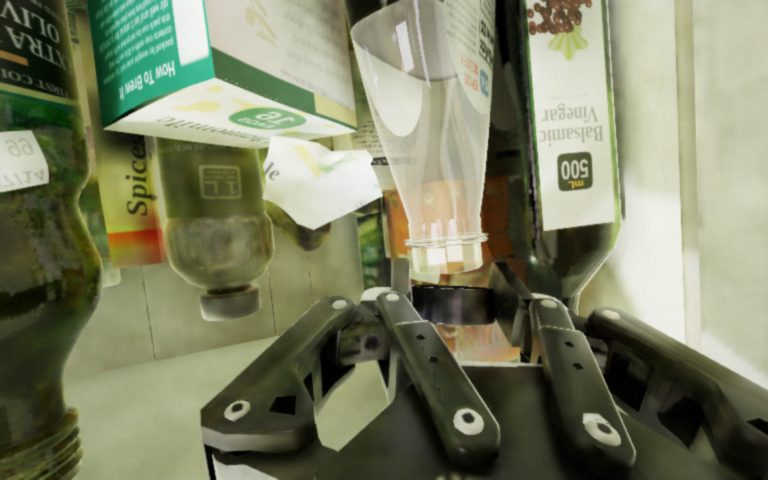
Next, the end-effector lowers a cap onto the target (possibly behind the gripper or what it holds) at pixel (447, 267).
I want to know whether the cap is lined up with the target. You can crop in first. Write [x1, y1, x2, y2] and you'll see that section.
[380, 220, 520, 360]
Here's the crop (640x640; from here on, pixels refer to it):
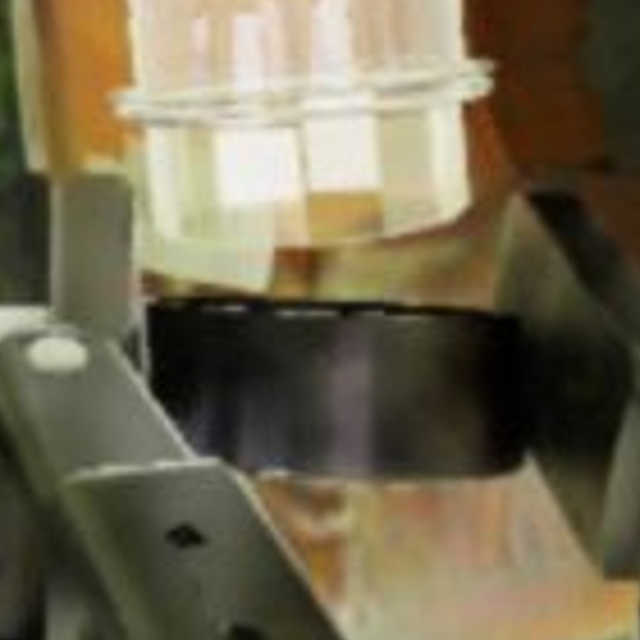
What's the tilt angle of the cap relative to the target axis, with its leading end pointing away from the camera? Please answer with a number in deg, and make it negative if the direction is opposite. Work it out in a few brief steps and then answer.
Leading end at (322, 302)
10 mm back along its center line: (322, 402)
If it were straight, that would be at (330, 399)
The difference has a component of 5.1 px closer to the camera
At about 2.85 px/mm, that's 5.1 / 2.85 = 1.8 mm
Its back end leans asin(1.8 / 10) = 10° that way, so its leading end points farther from the camera
Answer: 10
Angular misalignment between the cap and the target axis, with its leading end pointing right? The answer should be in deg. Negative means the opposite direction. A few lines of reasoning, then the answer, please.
Leading end at (322, 302)
10 mm back along its center line: (322, 402)
If it were straight, that would be at (330, 399)
The difference has a component of 8.5 px left
At about 10.03 px/mm, that's 8.5 / 10.03 = 0.8 mm
Its back end leans asin(0.8 / 10) = 5° that way, so its leading end points right
Answer: 5
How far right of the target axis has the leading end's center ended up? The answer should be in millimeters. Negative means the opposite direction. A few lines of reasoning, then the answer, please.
Leading end at (322, 302), target at (308, 217)
Gap along the axis ≈ 6.8 mm
Pushed straight on, it lands at (317, 236)
Its miss has a component of 7.1 px right
Scale that way ≈ 9.71 px/mm
Offset = 7.1 / 9.71 = 0.7 mm
Answer: 0.7
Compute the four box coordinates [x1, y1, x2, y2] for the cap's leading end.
[133, 293, 520, 314]
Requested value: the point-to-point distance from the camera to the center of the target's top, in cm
17.4 cm
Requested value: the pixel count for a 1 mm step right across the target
9.4
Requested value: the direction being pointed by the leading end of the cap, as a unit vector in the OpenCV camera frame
[0.02, -1.00, 0.08]
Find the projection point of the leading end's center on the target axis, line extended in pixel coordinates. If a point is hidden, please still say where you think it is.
(313, 279)
